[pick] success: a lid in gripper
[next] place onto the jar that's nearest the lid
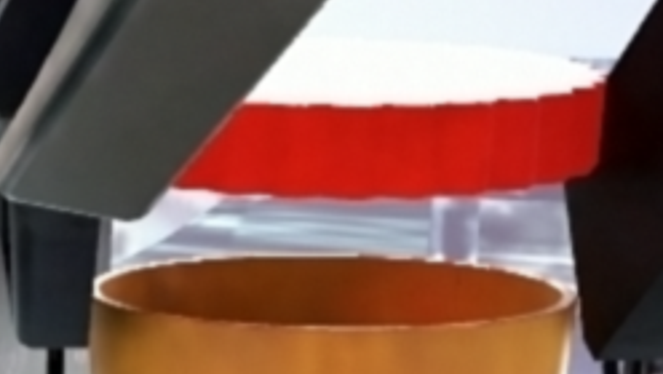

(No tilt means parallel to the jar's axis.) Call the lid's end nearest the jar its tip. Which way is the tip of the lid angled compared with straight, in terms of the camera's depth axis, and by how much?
Away from the camera, 5°
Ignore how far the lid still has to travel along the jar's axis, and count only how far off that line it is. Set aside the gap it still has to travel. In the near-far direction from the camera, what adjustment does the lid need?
Move it nearer the camera.
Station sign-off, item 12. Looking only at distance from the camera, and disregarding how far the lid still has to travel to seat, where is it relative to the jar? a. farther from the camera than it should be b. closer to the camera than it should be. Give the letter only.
a
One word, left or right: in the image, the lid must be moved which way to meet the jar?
right
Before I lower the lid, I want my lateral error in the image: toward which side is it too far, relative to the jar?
The left.
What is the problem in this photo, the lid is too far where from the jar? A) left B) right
A
